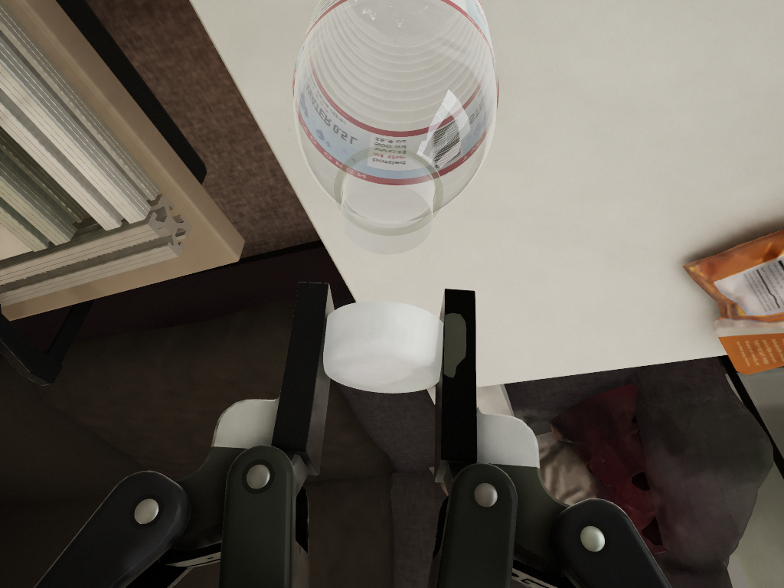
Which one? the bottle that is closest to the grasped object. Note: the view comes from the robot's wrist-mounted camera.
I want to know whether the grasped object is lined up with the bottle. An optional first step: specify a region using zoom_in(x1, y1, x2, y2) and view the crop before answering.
zoom_in(240, 130, 530, 420)
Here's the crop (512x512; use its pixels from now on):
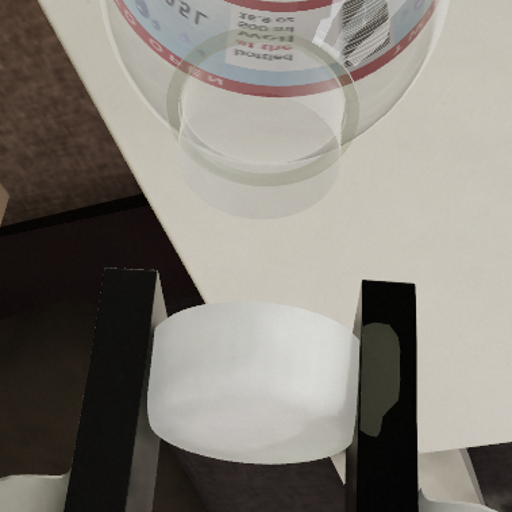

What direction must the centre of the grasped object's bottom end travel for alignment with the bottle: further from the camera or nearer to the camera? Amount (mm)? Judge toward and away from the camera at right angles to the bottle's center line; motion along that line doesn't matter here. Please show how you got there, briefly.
Leading end at (258, 349), bottle at (258, 160)
Gap along the axis ≈ 21.6 mm
Pushed straight on, it lands at (265, 234)
Its miss has a component of 73.0 px further from the camera
Scale that way ≈ 5.21 px/mm
Offset = 73.0 / 5.21 = 14.0 mm
So: nearer, 14.0 mm

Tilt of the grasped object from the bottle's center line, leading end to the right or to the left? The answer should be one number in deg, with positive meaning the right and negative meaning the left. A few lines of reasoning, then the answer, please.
Leading end at (258, 349)
10 mm back along its center line: (252, 421)
If it were straight, that would be at (253, 412)
The difference has a component of 0.8 px to the left
At about 7.94 px/mm, that's 0.8 / 7.94 = 0.1 mm
Its back end leans asin(0.1 / 10) = 1° that way, so its leading end points to the right
So: 1

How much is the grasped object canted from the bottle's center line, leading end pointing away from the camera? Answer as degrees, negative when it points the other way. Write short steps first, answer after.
If it were straight, the grasped object would be seen about 52° from end-on
It's seen about 66° from end-on
Its back end leans 66 - 52 = 14° further from the camera, so its leading end points nearer to the camera
So: -14

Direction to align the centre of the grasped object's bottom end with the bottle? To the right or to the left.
left
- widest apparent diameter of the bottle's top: 165 px
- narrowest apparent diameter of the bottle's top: 126 px
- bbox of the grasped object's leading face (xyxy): [151, 299, 365, 390]
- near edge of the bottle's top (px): (263, 92)
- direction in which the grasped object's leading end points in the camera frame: [0.07, -0.88, 0.47]
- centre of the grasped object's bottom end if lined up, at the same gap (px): (249, 276)
